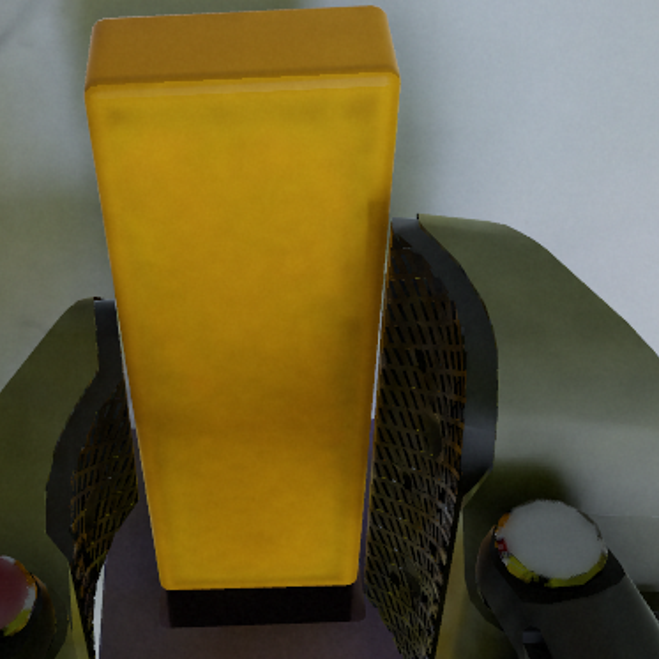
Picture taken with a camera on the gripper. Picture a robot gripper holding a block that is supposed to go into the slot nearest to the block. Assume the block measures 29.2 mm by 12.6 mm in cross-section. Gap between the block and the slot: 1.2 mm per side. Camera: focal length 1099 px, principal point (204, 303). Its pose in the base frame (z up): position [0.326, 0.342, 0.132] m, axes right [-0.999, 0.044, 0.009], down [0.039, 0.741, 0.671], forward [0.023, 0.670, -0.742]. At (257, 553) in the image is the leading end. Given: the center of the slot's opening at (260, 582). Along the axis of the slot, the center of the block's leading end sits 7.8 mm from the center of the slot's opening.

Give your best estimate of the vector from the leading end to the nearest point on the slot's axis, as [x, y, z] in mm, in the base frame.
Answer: [-0.4, 0.0, 0.0]
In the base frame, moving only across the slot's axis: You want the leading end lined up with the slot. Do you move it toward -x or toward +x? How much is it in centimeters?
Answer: -x, 0.04 cm
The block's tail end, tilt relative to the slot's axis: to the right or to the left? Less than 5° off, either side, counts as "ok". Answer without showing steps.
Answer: ok
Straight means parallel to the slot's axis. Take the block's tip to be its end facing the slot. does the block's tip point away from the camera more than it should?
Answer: yes
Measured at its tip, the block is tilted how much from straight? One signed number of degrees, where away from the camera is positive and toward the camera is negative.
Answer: +4°
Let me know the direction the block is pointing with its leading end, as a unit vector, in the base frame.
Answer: [-0.01, 1.00, -0.06]
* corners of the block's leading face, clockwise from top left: (162, 520), (349, 515), (357, 587), (160, 593)
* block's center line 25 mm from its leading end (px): (253, 454)
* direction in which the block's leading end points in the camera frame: [0.05, 0.70, 0.71]
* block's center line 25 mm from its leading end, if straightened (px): (255, 445)
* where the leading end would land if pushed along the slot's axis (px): (258, 582)
